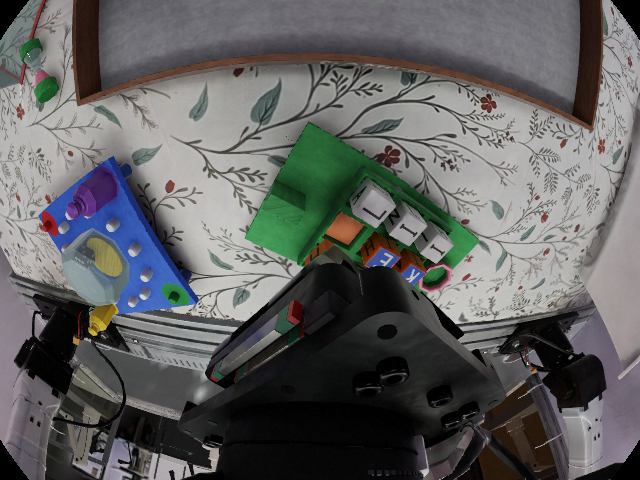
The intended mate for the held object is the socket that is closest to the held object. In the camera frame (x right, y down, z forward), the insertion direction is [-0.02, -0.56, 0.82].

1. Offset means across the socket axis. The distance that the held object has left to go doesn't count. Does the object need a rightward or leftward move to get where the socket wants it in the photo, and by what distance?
Rightward, 13.9 mm
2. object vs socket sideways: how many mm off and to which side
13.9 mm, left
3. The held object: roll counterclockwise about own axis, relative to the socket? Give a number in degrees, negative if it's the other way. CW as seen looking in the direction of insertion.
-10
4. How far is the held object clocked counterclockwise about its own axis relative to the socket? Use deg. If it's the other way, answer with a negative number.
-10
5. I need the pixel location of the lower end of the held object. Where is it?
[326, 257]
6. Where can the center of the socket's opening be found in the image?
[345, 232]
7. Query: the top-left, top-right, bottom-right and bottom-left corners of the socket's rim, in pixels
[340, 211], [368, 227], [349, 250], [321, 237]
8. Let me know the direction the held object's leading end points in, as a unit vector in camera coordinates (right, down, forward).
[-0.02, -0.50, 0.86]
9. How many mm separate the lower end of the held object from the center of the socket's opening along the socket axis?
25.8 mm
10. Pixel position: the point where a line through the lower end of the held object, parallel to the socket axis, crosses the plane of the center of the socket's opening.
[325, 234]
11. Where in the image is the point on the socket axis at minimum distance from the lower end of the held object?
[349, 254]
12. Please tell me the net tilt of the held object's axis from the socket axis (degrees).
4
